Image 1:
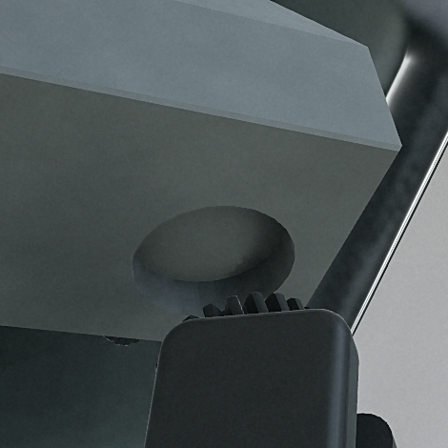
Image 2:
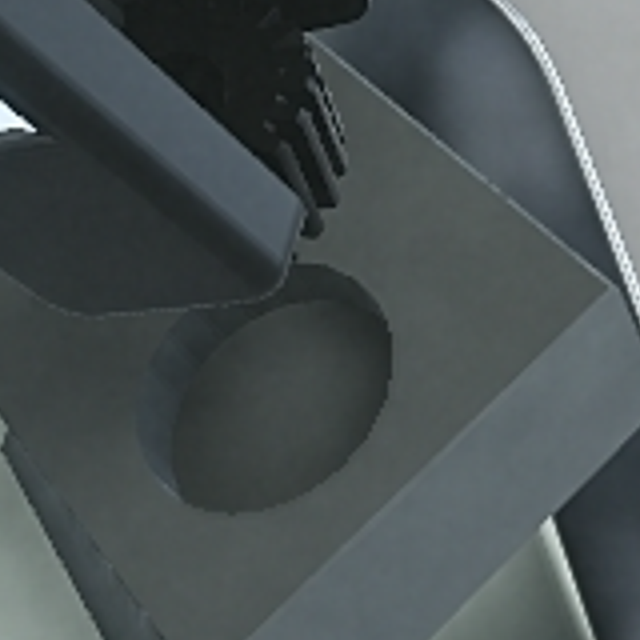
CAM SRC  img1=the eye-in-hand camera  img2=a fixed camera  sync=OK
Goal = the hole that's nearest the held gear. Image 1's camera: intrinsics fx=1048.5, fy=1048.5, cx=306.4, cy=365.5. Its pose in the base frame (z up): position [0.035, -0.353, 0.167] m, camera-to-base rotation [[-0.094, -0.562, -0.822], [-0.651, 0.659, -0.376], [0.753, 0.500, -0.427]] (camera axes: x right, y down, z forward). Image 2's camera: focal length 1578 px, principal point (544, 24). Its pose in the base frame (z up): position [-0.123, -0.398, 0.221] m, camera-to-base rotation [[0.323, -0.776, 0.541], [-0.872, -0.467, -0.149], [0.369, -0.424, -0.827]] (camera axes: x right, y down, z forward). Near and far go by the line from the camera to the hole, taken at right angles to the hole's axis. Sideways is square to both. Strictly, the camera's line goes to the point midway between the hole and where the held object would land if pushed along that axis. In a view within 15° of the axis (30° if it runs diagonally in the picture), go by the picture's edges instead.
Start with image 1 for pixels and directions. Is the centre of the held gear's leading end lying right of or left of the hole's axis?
Right
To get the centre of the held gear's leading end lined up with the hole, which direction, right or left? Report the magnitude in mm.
1.1 mm left
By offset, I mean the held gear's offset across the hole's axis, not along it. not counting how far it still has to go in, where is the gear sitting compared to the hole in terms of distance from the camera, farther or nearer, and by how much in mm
nearer, 7.2 mm
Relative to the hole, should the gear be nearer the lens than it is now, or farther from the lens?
Farther
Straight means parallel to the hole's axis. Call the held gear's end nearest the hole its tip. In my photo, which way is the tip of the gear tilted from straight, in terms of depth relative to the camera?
Away from the camera
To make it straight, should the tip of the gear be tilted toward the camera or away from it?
The tip should be tilted 2° toward the camera.
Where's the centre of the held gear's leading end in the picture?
(238, 349)
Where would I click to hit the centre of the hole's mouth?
(214, 264)
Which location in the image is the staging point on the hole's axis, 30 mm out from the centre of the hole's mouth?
(245, 439)
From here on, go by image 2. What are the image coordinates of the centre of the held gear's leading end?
(214, 182)
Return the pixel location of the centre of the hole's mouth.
(263, 381)
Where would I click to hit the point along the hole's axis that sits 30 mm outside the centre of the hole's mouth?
(104, 194)
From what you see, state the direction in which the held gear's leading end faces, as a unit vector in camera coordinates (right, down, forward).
[0.12, 0.62, 0.77]
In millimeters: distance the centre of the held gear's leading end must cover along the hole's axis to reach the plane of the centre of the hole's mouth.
21.1 mm
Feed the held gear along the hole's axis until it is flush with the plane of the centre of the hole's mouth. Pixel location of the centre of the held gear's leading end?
(310, 312)
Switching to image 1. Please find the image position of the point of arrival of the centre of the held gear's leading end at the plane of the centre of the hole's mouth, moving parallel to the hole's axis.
(216, 229)
